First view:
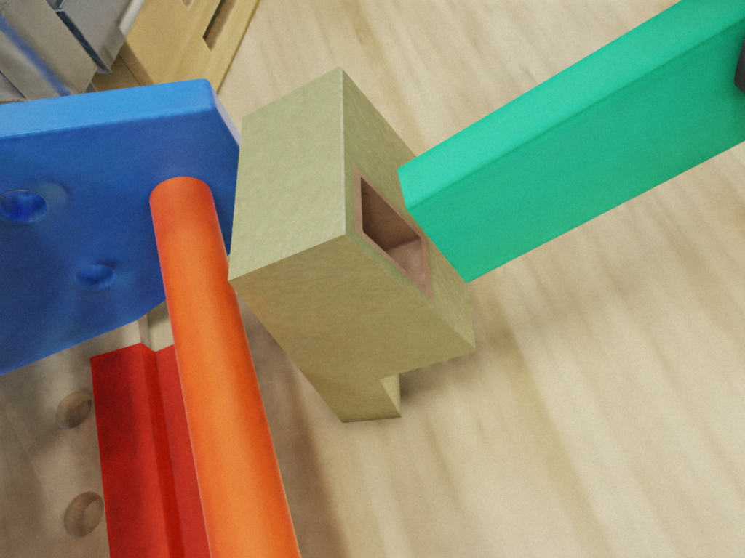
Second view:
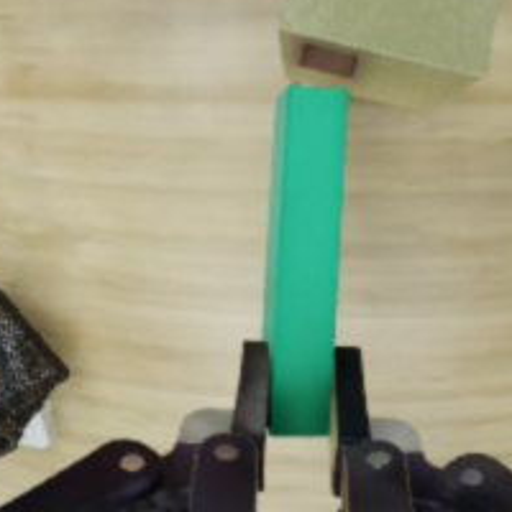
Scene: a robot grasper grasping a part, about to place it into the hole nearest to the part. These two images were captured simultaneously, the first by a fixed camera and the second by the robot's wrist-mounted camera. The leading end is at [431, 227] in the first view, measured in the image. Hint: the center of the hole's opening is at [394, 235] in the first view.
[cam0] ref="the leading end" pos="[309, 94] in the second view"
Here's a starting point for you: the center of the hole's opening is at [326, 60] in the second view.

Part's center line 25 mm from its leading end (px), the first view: [529, 174]
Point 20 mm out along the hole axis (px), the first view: [470, 205]
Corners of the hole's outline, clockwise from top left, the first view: [360, 176], [421, 238], [426, 289], [362, 231]
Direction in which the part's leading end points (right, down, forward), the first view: [-0.84, 0.45, 0.31]
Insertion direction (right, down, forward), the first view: [-0.85, 0.31, 0.43]
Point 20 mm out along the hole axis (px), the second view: [308, 131]
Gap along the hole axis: 10.1 mm
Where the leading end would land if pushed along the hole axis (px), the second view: [318, 58]
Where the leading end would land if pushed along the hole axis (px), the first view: [394, 242]
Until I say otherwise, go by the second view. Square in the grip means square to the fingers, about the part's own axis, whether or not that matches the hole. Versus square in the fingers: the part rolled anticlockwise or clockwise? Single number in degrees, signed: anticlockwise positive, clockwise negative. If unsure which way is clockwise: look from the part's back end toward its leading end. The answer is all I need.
-8.0
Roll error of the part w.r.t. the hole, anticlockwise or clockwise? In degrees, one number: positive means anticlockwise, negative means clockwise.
-9.1
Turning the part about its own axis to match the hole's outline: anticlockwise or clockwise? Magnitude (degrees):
9.1 deg anticlockwise
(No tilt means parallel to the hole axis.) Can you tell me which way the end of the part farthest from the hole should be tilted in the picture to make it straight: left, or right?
Left
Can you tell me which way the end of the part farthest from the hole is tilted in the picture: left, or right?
Right
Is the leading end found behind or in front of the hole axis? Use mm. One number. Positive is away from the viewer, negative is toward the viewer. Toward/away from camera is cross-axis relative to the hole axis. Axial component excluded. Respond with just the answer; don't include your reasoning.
-0.4
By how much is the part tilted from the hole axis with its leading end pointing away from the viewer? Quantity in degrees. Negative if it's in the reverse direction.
-0.6
